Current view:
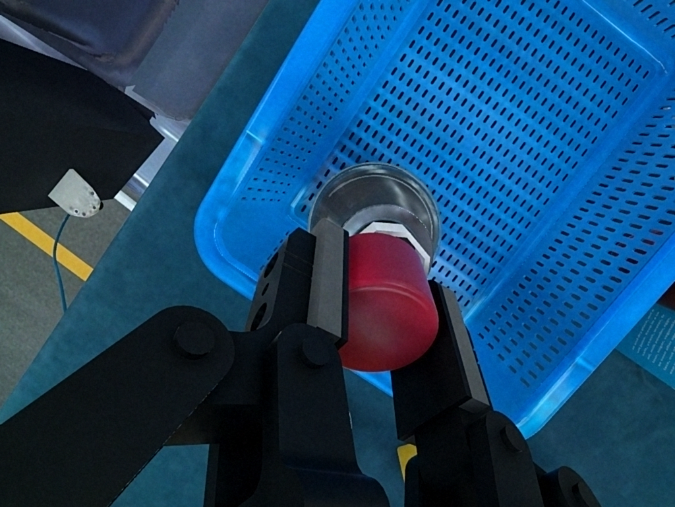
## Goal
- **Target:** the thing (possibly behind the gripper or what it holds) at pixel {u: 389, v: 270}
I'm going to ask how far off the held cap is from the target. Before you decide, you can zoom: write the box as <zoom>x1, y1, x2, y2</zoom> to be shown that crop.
<zoom>250, 160, 480, 390</zoom>
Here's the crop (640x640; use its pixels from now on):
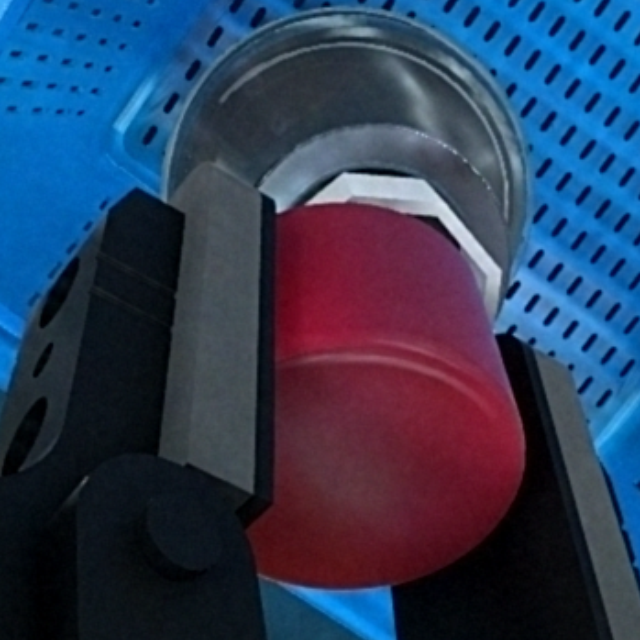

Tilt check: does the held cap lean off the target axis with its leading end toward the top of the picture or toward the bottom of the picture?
up

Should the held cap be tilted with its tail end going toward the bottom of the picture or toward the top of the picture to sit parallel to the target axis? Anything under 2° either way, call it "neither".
up

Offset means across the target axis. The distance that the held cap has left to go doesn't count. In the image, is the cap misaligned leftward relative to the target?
Yes

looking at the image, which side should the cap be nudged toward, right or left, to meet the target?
right

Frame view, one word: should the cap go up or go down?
up

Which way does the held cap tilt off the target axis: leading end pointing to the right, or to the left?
left

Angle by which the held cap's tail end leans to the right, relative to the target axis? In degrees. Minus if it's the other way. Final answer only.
2
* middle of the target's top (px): x=387, y=306
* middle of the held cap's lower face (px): x=332, y=330
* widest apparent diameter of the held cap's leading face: 302 px
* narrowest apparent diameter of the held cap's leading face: 237 px
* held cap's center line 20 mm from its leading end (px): x=350, y=476
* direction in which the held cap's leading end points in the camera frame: [-0.01, -0.56, 0.83]
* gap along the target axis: 7 mm
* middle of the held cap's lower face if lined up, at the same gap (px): x=393, y=323
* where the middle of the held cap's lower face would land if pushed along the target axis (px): x=329, y=312
